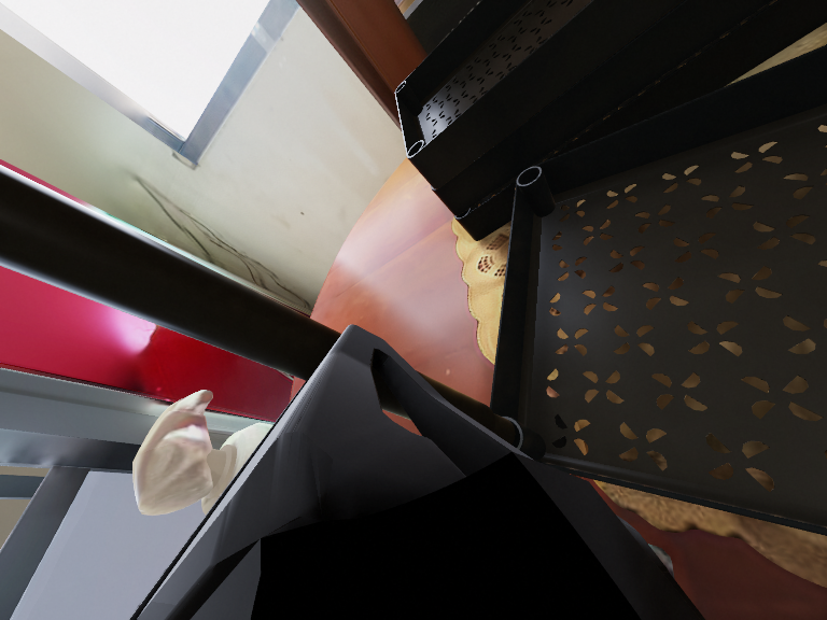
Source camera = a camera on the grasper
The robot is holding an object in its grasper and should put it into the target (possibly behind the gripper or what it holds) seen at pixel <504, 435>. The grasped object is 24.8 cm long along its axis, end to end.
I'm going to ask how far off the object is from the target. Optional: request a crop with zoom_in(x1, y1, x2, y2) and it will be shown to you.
zoom_in(450, 370, 560, 480)
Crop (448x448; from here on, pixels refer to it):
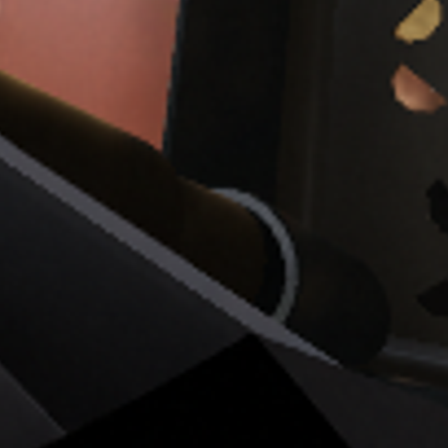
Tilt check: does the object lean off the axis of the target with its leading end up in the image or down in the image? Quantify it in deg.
Down, 1°
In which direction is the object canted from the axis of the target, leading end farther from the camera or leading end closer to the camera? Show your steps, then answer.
If it were straight, the object would be seen about 24° from end-on
It's seen about 36° from end-on
Its back end leans 36 - 24 = 12° farther from the camera, so its leading end points closer to the camera
=> Closer
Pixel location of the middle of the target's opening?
(221, 267)
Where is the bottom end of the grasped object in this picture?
(214, 260)
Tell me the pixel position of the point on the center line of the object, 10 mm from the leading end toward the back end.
(160, 236)
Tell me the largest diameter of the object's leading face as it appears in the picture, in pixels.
128 px
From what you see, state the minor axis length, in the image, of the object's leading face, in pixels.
104 px
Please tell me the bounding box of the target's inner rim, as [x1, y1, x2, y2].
[164, 202, 282, 336]
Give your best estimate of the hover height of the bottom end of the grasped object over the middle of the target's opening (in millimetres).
1.8 mm
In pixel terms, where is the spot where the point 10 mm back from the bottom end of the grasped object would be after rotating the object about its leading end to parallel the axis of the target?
(175, 244)
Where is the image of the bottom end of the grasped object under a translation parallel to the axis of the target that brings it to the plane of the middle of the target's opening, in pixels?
(221, 263)
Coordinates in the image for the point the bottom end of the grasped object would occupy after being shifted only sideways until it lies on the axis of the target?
(214, 265)
